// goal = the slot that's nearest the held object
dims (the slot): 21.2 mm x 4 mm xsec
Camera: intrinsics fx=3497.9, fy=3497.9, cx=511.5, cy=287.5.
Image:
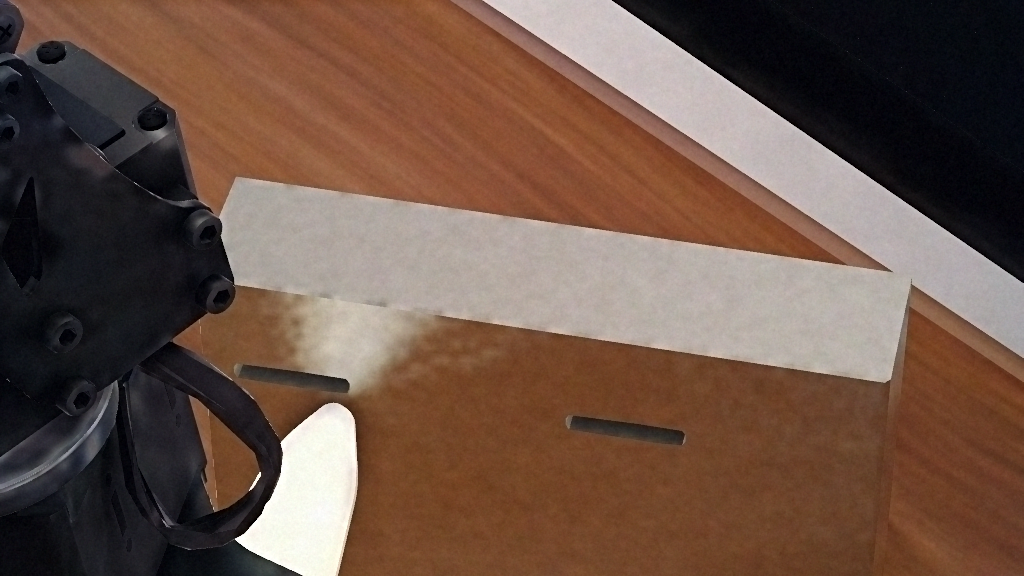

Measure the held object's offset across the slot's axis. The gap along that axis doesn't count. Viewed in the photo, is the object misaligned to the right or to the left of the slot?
Right

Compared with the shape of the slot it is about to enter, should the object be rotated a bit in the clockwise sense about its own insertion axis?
Yes
